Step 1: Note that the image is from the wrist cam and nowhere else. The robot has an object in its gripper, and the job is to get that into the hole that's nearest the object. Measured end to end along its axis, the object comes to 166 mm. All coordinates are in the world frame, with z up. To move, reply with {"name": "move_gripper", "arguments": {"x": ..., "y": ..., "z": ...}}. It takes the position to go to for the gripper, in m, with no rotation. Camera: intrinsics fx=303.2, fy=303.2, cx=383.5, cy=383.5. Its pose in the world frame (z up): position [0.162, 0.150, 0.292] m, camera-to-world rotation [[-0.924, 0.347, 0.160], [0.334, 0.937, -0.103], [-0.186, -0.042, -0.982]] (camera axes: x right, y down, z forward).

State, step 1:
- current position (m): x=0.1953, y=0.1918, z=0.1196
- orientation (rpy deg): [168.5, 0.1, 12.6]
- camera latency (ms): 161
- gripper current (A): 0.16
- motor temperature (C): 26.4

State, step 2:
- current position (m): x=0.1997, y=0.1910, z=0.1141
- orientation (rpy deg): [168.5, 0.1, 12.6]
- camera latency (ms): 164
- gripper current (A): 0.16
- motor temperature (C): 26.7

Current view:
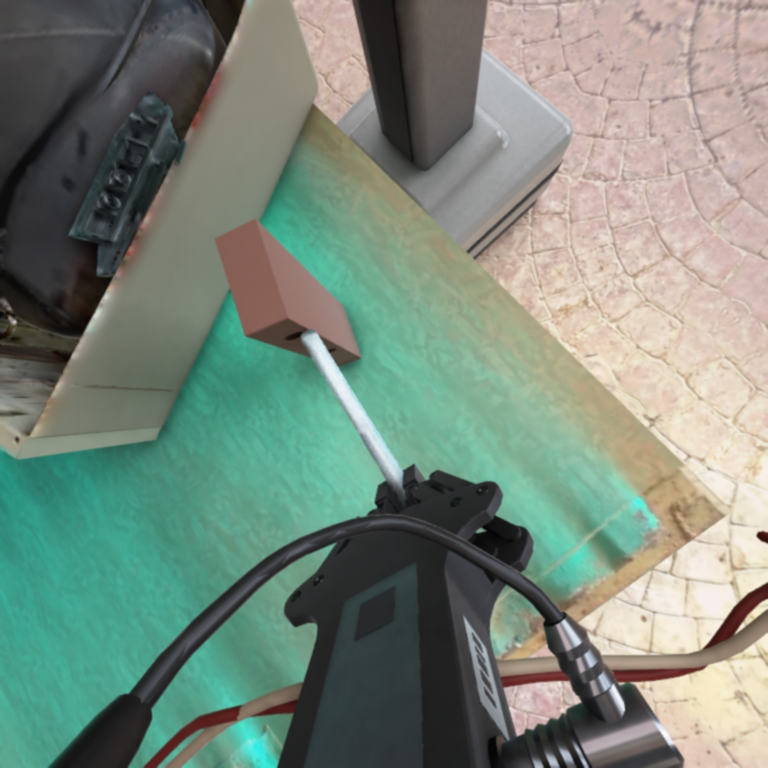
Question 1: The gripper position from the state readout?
x=0.1997, y=0.1910, z=0.1141
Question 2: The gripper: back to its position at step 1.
{"name": "move_gripper", "arguments": {"x": 0.1953, "y": 0.1918, "z": 0.1196}}
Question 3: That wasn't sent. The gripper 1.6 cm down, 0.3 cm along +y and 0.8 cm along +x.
{"name": "move_gripper", "arguments": {"x": 0.2077, "y": 0.1940, "z": 0.0981}}
